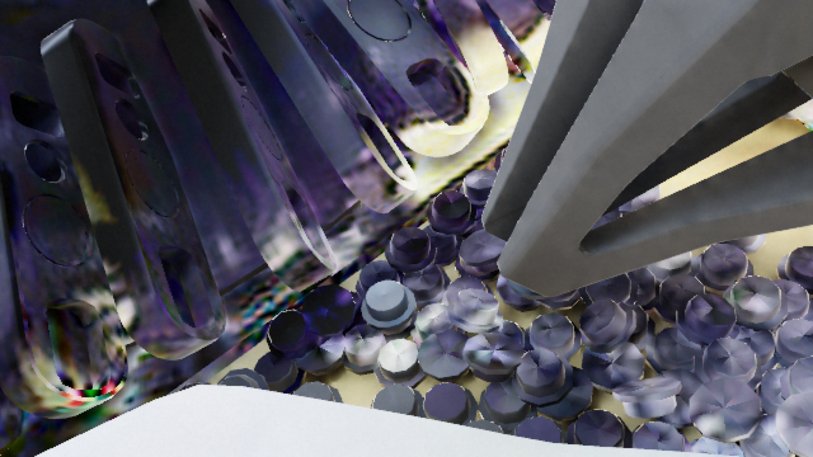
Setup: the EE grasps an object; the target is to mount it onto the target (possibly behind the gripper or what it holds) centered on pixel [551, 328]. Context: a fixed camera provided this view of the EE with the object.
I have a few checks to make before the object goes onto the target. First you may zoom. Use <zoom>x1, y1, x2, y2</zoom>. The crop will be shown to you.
<zoom>440, 220, 590, 370</zoom>
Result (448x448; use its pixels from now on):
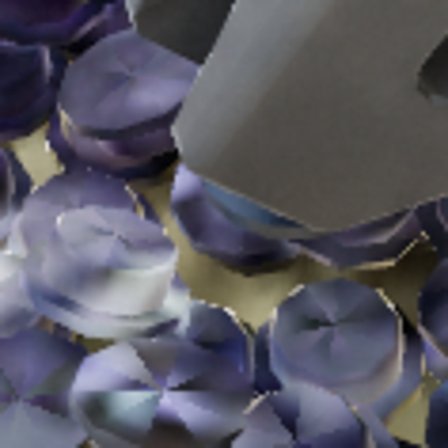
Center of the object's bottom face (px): (294, 165)
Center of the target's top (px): (334, 325)
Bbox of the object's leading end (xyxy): [199, 96, 390, 239]
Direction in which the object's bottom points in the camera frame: [0.15, 0.70, 0.70]
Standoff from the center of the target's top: 18.4 mm
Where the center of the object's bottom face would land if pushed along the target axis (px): (312, 327)
